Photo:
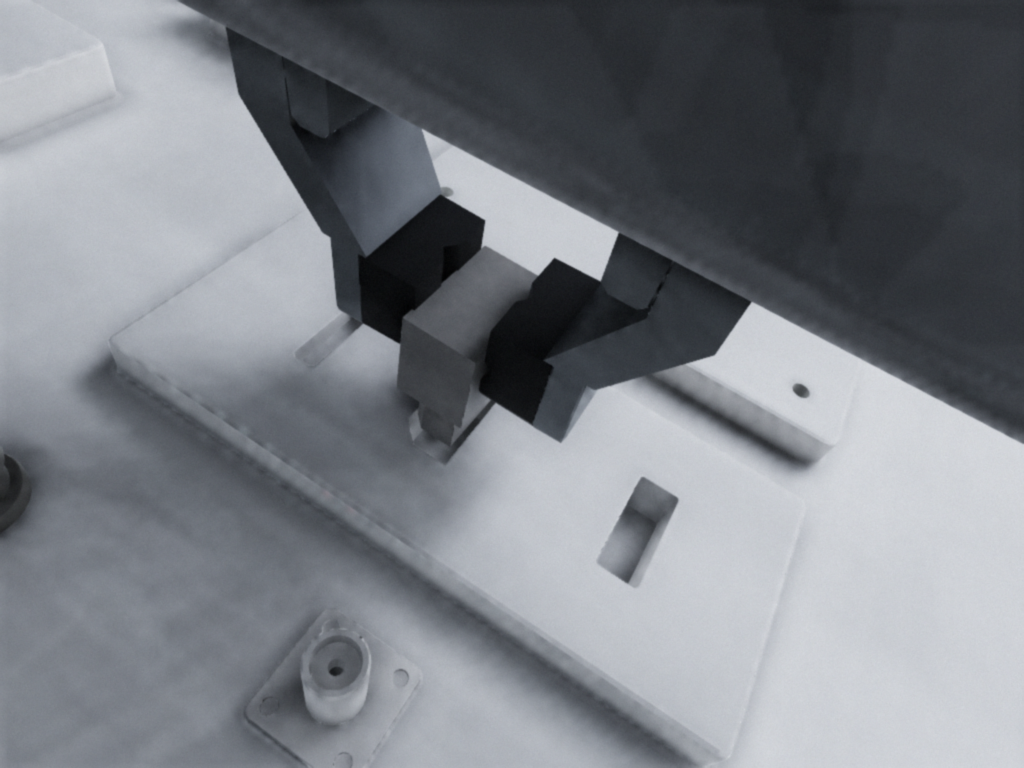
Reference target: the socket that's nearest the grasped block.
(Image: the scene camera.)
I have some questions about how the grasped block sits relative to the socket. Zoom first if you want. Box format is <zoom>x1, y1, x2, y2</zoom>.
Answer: <zoom>330, 230, 570, 470</zoom>
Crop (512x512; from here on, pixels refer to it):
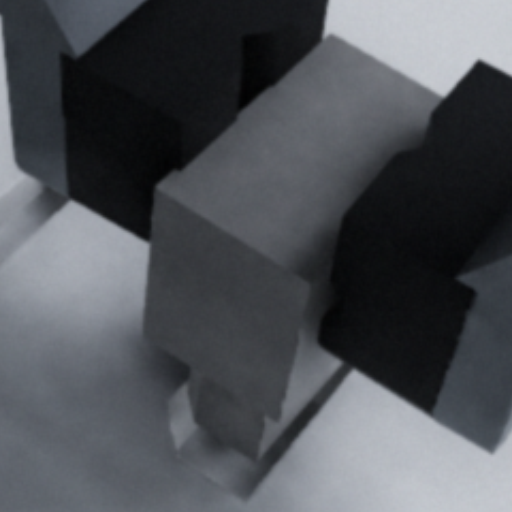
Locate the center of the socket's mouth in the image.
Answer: [260, 389]
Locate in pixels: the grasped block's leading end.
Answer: [273, 370]
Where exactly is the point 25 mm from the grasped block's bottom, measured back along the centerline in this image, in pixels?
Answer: [320, 157]
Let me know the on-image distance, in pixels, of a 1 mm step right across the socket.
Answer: 12.2
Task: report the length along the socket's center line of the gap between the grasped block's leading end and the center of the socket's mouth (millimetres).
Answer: 1 mm
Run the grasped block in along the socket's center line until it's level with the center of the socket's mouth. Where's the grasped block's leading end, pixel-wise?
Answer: [271, 377]
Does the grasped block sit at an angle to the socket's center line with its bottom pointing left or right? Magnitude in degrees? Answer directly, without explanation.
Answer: Right, 0.8°
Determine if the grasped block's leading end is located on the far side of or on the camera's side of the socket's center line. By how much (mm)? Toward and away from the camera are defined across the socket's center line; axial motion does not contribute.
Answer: Far side, 1 mm
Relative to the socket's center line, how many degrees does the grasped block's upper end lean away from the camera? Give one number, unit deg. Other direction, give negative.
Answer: 0.4
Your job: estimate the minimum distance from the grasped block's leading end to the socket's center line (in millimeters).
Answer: 2 mm
